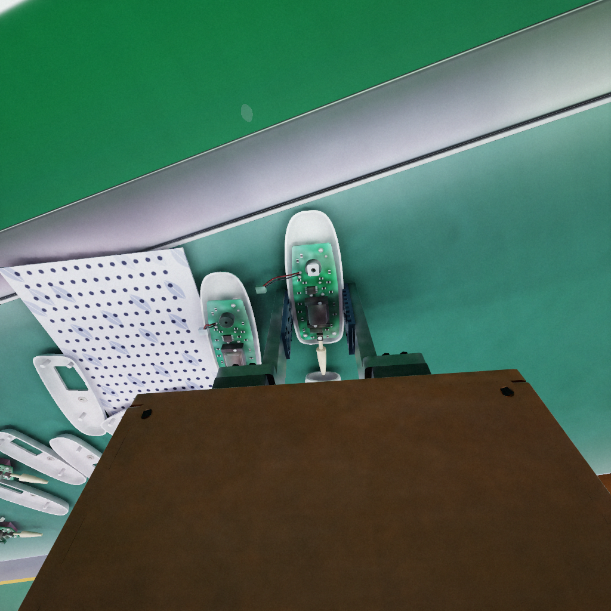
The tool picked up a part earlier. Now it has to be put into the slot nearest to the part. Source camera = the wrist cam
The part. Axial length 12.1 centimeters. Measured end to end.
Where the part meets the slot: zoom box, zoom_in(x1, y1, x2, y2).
zoom_in(260, 320, 360, 420)
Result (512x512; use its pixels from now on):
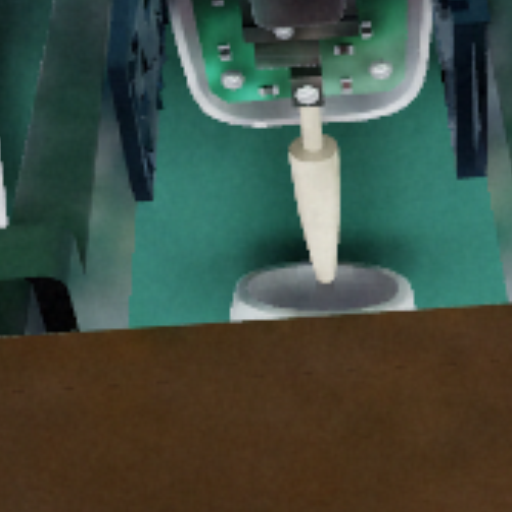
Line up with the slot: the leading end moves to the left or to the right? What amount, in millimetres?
0 mm
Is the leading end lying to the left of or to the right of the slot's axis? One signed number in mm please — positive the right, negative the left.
0
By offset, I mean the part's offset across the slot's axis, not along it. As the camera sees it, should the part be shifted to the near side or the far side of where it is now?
the near side
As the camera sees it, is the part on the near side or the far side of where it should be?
the far side
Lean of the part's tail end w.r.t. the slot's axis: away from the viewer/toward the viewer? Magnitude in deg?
Toward, 1°
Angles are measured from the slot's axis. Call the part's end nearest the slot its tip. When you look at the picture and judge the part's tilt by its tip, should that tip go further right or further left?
The tip should go further left.
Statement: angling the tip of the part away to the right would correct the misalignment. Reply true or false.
false
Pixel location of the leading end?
(325, 275)
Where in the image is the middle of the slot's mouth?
(323, 287)
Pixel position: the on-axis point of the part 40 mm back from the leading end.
(304, 58)
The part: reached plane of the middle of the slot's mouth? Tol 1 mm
Yes
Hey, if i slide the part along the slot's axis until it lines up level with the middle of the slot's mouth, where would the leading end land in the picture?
(325, 279)
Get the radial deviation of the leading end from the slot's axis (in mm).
2 mm
